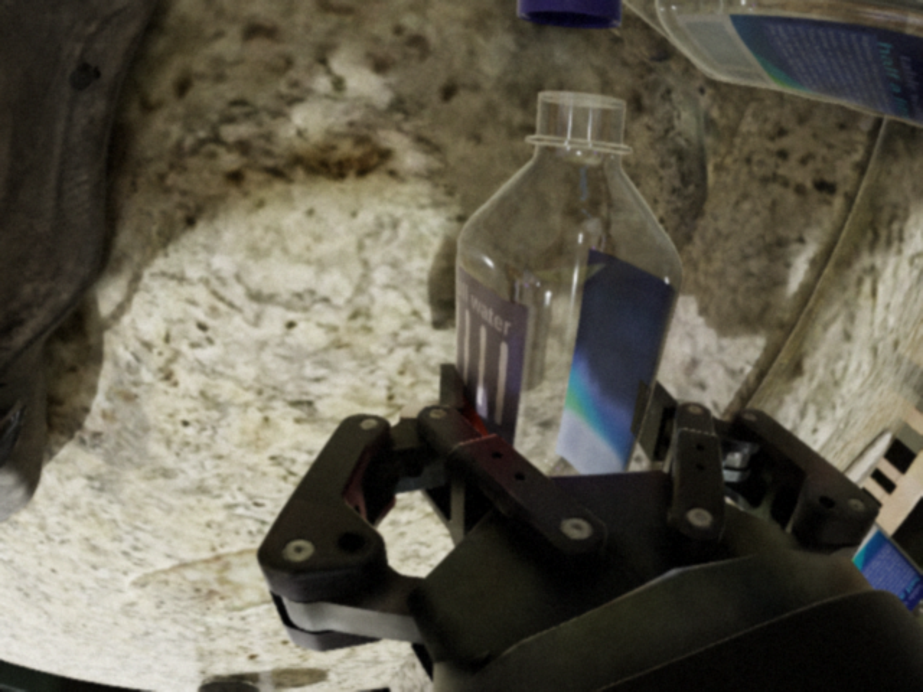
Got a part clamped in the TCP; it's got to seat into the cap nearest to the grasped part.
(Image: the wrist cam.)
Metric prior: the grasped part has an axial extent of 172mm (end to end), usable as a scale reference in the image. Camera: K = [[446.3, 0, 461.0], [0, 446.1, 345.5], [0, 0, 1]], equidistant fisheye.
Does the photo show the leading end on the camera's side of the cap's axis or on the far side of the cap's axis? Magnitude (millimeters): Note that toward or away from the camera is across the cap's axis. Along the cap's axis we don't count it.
Unclear from this view: probably between 12.0 mm to the camera's side and 0.0 mm. I'd look again from closer, or from another side.
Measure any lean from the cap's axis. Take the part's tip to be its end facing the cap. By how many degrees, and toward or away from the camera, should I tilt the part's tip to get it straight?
5.8 degrees, toward the camera.
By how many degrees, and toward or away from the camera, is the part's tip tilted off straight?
5.8 degrees, away from the camera.
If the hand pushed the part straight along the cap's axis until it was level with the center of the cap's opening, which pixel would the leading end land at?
(586, 16)
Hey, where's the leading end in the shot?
(582, 97)
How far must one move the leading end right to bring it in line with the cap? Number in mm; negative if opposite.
-4.9
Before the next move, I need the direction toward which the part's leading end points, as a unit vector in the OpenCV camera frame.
[0.03, -0.89, -0.46]
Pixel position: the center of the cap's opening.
(569, 19)
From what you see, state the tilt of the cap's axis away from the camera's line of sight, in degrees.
80.3
